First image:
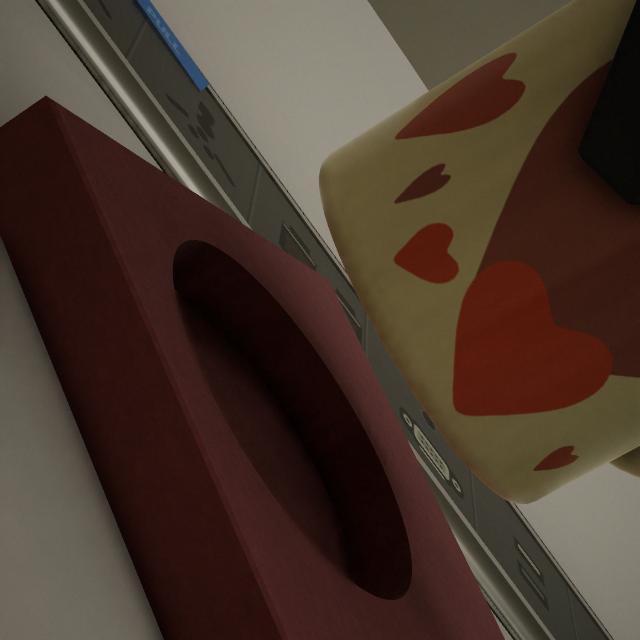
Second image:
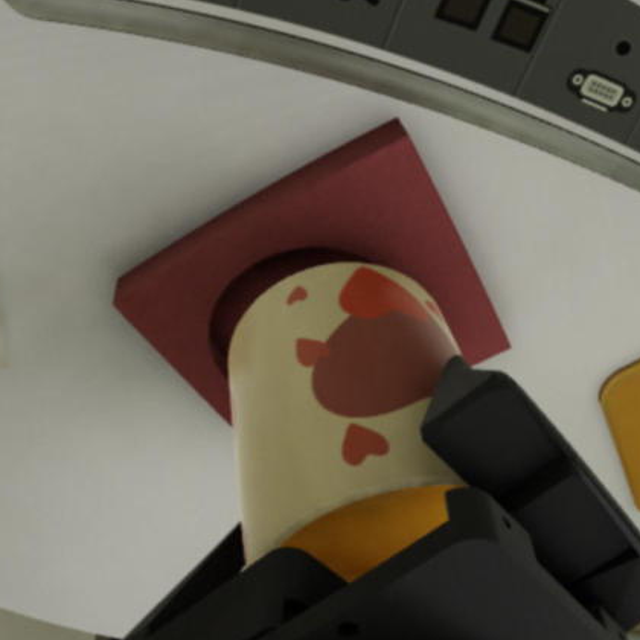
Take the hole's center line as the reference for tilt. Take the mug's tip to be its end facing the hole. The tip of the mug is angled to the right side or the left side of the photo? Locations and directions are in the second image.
It is angled to the left side.
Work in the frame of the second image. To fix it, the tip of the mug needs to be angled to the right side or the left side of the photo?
It needs to be angled to the right side.
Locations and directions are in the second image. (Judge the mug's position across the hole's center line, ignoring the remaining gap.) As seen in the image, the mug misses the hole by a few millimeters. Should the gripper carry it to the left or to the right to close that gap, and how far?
To the left, 9.3 mm
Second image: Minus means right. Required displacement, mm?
9.3 mm
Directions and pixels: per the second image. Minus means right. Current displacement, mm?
-9.3 mm
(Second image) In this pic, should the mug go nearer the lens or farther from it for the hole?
Farther
